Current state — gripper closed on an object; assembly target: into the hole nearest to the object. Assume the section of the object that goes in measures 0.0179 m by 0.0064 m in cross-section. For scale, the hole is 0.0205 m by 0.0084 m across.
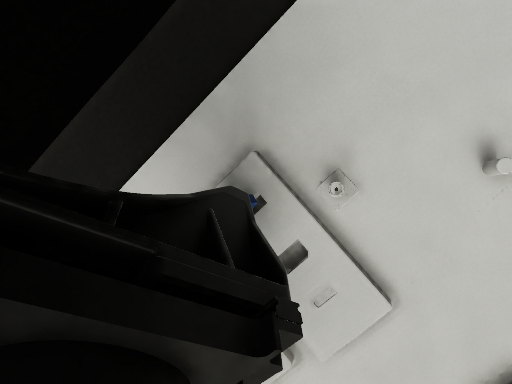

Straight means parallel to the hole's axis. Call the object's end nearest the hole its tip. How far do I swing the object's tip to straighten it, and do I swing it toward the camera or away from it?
28°, away from the camera

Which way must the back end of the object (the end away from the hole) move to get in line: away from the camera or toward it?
Toward it

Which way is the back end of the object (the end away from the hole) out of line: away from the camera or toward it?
Away from the camera
